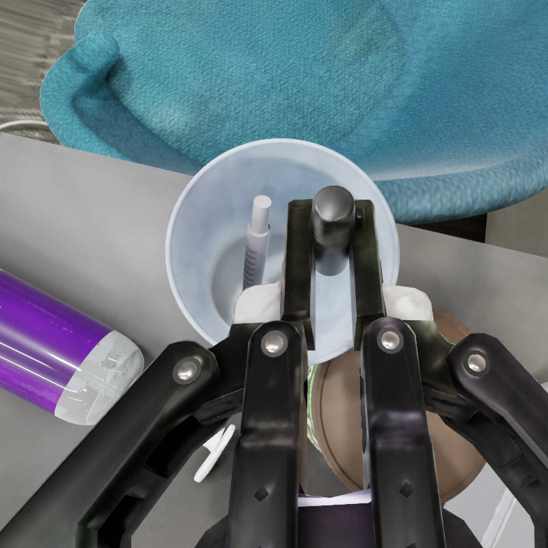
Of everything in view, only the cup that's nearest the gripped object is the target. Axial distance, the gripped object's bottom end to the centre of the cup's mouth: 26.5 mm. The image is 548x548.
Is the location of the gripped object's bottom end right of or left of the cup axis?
Right
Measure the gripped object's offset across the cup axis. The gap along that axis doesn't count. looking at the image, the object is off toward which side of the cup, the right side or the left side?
the right side
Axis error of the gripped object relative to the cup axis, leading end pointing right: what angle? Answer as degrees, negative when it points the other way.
11
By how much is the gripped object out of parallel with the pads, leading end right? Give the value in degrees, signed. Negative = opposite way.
-1
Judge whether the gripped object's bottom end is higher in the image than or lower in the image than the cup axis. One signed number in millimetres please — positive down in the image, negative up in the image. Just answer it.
8.6
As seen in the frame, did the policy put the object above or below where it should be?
Below
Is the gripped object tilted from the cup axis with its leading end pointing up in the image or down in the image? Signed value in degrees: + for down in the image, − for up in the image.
5
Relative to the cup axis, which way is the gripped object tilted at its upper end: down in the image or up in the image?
Up
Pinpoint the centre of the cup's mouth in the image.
[289, 247]
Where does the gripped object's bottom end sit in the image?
[329, 258]
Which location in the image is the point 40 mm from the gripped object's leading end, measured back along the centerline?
[332, 216]
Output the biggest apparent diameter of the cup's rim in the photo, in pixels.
226 px
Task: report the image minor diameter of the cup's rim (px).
219 px
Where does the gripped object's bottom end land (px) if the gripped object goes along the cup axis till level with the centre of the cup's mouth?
[316, 270]
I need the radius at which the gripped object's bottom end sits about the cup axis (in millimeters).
13.6 mm
